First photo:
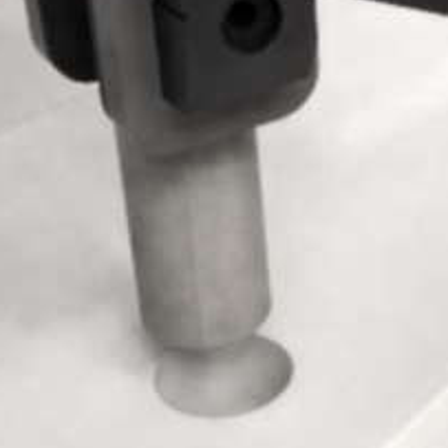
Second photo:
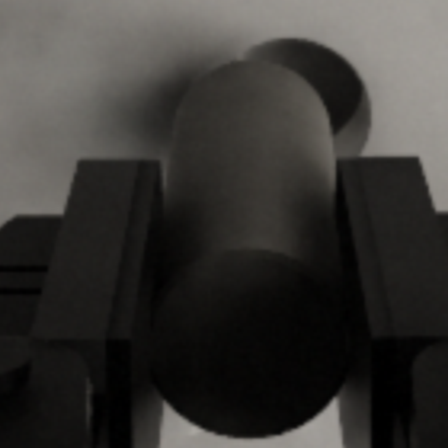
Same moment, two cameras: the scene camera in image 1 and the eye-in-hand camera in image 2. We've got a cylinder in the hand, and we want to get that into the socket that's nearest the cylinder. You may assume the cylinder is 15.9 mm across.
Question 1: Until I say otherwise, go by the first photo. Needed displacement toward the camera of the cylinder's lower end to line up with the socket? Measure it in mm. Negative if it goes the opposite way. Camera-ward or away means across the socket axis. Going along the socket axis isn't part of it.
3.6
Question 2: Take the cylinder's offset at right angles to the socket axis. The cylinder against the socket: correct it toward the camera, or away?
toward the camera
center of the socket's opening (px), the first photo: (223, 371)
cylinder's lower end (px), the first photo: (206, 311)
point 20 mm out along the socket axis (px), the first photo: (209, 228)
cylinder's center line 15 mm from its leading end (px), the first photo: (194, 205)
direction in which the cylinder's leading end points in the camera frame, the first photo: [0.06, 0.92, 0.39]
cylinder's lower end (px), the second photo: (251, 134)
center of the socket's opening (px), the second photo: (288, 116)
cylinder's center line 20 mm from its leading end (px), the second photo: (250, 206)
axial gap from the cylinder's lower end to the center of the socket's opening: 6.4 mm
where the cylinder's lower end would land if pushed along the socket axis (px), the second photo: (252, 114)
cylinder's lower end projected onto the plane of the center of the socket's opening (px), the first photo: (211, 355)
